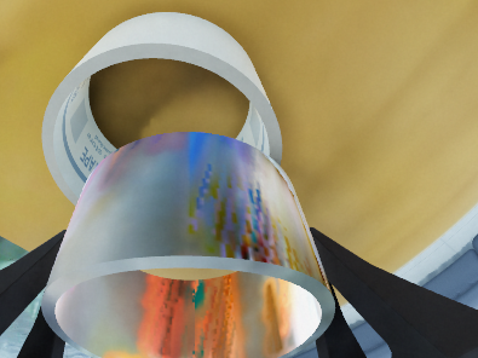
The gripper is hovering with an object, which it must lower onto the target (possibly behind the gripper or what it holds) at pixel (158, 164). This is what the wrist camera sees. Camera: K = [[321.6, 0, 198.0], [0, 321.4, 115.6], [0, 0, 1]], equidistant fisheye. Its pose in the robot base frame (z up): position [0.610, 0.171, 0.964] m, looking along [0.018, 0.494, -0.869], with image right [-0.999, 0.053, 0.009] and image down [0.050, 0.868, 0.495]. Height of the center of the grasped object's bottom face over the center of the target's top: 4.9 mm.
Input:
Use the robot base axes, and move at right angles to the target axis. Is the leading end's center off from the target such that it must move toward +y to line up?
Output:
no
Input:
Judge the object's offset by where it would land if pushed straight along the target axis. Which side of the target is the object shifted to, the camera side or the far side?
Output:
The far side, 25.6 mm.
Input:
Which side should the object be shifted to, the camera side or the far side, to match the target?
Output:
The camera side, 25.6 mm.
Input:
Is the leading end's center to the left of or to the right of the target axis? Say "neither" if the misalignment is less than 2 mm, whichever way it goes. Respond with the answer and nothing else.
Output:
right
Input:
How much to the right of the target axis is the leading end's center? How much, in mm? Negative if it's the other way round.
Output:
+12.5
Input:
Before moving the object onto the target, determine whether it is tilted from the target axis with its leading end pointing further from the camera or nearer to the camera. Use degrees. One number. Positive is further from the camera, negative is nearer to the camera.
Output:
+2
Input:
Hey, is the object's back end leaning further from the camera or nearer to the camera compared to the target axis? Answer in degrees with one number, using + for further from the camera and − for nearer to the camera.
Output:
-2
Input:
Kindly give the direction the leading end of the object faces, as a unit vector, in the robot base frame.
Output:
[0.01, 0.04, -1.00]
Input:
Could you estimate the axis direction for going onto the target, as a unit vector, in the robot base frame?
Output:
[0.00, 0.00, -1.00]
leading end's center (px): [188, 226]
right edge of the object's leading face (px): [293, 228]
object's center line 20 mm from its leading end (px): [188, 268]
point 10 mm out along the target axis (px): [155, 183]
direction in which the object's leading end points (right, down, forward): [-0.02, -0.46, 0.89]
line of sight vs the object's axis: 47°
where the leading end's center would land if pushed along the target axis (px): [188, 216]
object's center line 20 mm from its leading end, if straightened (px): [188, 269]
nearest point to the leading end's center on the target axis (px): [157, 173]
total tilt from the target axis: 2°
